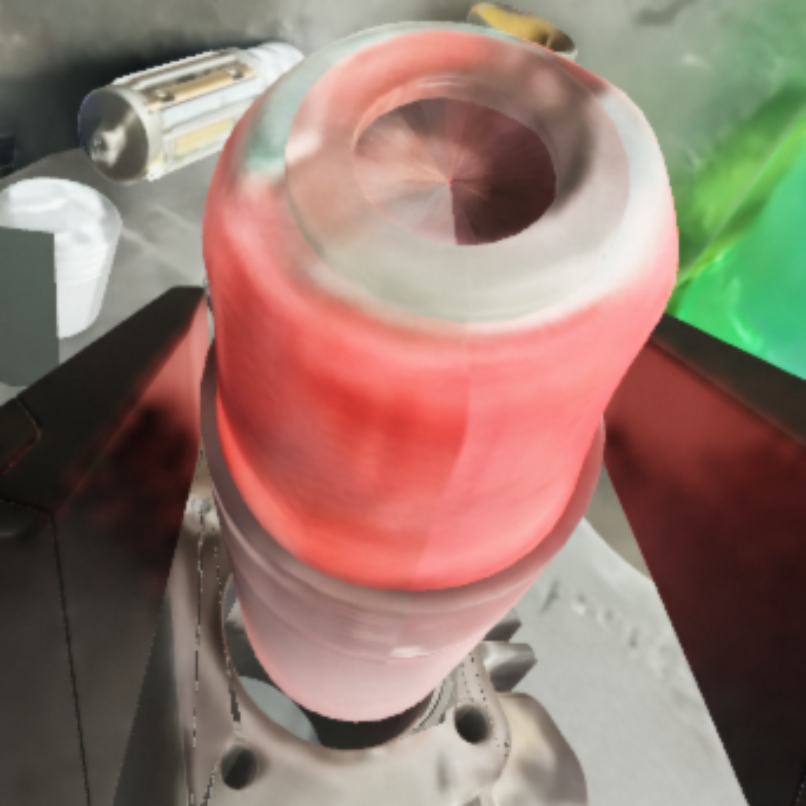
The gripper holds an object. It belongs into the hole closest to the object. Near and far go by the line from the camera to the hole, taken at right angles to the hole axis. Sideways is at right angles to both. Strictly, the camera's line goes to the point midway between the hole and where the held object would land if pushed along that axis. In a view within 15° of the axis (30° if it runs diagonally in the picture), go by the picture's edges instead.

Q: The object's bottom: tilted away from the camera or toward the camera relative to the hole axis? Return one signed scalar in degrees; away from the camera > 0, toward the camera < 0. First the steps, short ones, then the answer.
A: If it were straight, the object would be seen about 38° from end-on
It's seen about 13° from end-on
Its back end leans 38 - 13 = 25° toward the camera, so its bottom points away from the camera
Answer: 25

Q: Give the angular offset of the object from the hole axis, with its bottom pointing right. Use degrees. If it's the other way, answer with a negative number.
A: 4

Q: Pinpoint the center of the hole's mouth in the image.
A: (332, 625)

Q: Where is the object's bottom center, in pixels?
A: (354, 590)

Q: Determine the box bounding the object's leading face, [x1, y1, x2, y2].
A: [241, 478, 467, 721]

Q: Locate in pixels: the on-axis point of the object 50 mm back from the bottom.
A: (372, 514)

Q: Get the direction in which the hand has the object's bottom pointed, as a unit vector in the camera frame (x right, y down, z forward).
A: [-0.02, 0.60, 0.80]

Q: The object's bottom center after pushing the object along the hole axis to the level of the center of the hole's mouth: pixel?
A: (332, 625)

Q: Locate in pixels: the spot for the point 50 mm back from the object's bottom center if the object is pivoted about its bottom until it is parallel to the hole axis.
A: (452, 433)

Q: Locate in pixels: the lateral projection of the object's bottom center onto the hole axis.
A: (354, 590)
